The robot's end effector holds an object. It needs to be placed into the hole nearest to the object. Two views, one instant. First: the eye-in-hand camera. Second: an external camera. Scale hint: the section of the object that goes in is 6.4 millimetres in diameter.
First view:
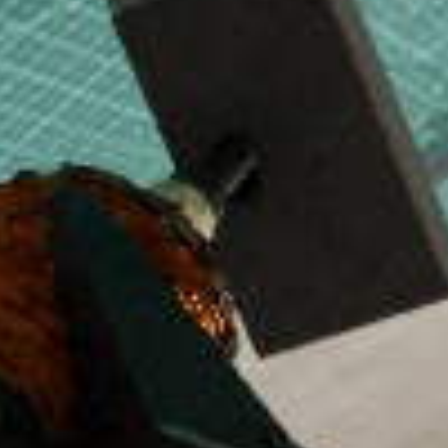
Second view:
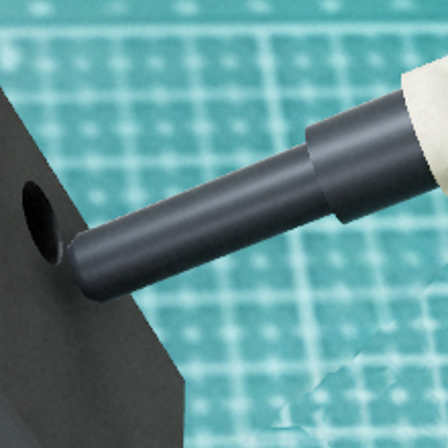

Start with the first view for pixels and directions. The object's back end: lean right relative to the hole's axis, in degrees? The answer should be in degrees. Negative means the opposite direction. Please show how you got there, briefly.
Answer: Leading end at [237, 150]
50 mm back along its center line: [126, 269]
If it were straight, that would be at [146, 253]
The difference has a component of 20.2 px left
At about 8.24 px/mm, that's 20.2 / 8.24 = 2.5 mm
Its back end leans asin(2.5 / 50) = 3° that way, so its leading end points right
Final answer: -3

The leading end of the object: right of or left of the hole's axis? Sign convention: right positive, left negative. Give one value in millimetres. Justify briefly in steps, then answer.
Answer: Leading end at [237, 150], hole at [235, 179]
Gap along the axis ≈ 1.7 mm
Pushed straight in, it lands at [239, 147]
Its miss has a component of 4.3 px right
Scale that way ≈ 6.41 px/mm
Offset = 4.3 / 6.41 = 0.7 mm
Final answer: 0.7

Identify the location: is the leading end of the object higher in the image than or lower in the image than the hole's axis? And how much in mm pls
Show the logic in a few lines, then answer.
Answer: Leading end at [237, 150], hole at [235, 179]
Gap along the axis ≈ 1.7 mm
Pushed straight in, it lands at [239, 147]
Its miss has a component of 32.1 px up in the image
Scale that way ≈ 6.34 px/mm
Offset = 32.1 / 6.34 = 5.1 mm
Final answer: 5.1 mm higher
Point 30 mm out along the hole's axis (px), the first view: [186, 238]
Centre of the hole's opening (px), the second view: [42, 223]
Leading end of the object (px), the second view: [81, 272]
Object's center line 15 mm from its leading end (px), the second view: [239, 210]
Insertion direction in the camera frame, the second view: [-0.92, 0.27, 0.29]
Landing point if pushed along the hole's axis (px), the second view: [63, 278]

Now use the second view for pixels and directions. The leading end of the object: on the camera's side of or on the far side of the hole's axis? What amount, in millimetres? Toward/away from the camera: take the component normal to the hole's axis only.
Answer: 0.5 mm to the far side

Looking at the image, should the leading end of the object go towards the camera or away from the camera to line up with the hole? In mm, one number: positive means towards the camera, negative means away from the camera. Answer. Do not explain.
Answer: 0.5

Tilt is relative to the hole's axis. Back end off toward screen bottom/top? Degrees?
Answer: Toward screen top, 3°

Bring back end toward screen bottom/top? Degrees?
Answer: Toward screen bottom, 3°
